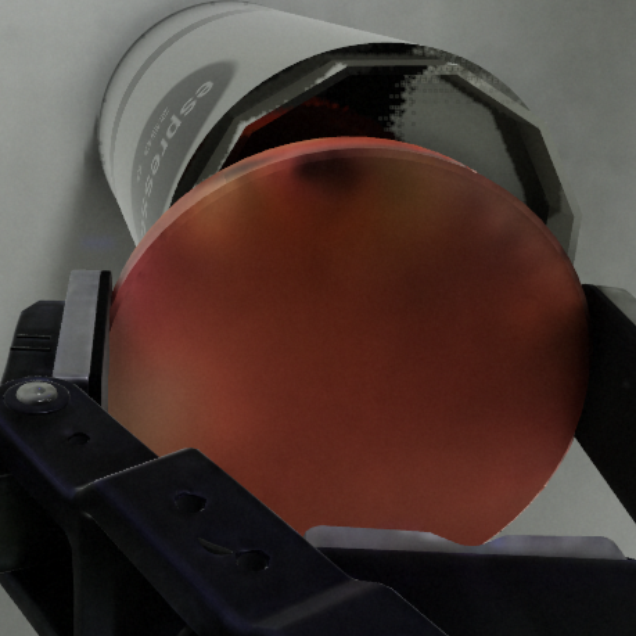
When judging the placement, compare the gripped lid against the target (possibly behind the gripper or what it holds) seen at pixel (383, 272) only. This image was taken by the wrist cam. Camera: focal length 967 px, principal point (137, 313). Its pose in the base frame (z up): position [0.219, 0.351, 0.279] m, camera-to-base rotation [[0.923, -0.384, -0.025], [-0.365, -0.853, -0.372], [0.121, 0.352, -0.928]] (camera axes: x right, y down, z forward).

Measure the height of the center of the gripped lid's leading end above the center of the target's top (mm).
7 mm
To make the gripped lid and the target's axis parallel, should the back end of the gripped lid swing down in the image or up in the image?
Up
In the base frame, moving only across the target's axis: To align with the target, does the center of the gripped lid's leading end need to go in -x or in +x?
+x
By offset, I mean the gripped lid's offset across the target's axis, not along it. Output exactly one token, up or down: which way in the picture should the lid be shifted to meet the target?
up
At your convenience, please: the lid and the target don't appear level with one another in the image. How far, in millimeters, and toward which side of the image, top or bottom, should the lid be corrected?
Toward the top, 13 mm
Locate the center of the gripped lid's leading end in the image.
(330, 366)
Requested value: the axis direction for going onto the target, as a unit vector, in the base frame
[0.00, 0.00, -1.00]
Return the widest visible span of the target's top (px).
420 px
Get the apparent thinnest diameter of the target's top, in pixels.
365 px
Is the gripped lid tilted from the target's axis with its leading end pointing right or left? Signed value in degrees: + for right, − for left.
7
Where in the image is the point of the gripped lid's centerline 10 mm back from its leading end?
(342, 394)
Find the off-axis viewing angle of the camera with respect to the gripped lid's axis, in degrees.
28 degrees
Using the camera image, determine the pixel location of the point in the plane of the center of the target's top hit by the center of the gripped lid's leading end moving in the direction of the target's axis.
(317, 349)
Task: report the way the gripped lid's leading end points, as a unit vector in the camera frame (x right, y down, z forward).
[-0.01, -0.39, 0.92]
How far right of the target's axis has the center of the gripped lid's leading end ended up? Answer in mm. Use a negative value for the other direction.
-10
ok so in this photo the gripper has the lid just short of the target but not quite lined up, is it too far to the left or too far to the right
too far to the left
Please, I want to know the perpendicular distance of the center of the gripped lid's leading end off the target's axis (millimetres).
17 mm
